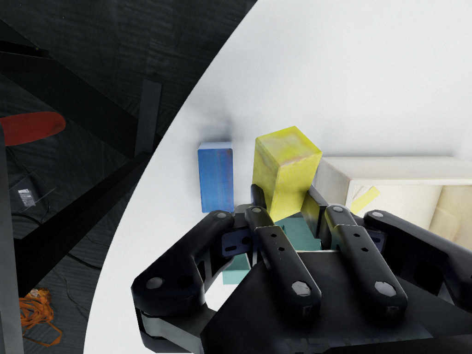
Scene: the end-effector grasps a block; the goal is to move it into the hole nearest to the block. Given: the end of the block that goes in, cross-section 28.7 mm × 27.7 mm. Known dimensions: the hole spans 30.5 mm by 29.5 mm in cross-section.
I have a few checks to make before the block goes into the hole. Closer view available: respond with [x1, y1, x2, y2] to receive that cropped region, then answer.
[130, 70, 350, 290]
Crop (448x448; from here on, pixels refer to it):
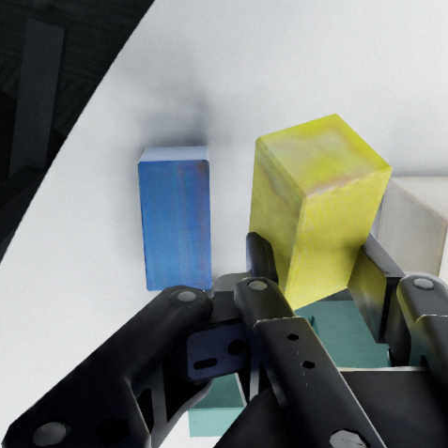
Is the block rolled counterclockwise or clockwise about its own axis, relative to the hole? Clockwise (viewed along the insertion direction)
Counterclockwise
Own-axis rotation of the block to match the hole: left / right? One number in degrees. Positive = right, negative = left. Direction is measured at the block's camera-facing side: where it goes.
-22.9
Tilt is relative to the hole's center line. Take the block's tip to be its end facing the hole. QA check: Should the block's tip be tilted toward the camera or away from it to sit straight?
The tip should be tilted 14.8° toward the camera.
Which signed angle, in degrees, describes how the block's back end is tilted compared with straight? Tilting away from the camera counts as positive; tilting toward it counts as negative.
-14.8°
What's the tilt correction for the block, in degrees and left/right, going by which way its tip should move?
3.0° right
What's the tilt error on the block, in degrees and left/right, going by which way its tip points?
3.0° left
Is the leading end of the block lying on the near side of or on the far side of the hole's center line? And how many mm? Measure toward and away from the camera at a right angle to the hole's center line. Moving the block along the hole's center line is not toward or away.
0.5 mm to the far side
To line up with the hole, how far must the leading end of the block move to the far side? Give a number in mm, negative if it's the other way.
-0.5
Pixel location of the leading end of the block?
(296, 272)
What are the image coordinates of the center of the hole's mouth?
(284, 342)
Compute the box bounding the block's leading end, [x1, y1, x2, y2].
[245, 233, 350, 316]
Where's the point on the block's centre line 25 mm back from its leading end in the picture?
(305, 229)
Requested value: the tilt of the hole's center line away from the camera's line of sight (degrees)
42.2
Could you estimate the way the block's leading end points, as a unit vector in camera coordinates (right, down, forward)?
[0.01, 0.66, 0.75]
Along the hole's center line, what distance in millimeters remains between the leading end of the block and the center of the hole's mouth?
37.8 mm
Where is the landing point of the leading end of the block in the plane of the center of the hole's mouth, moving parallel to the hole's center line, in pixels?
(289, 342)
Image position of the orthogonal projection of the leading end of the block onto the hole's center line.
(291, 272)
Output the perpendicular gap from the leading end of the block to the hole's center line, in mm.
1.9
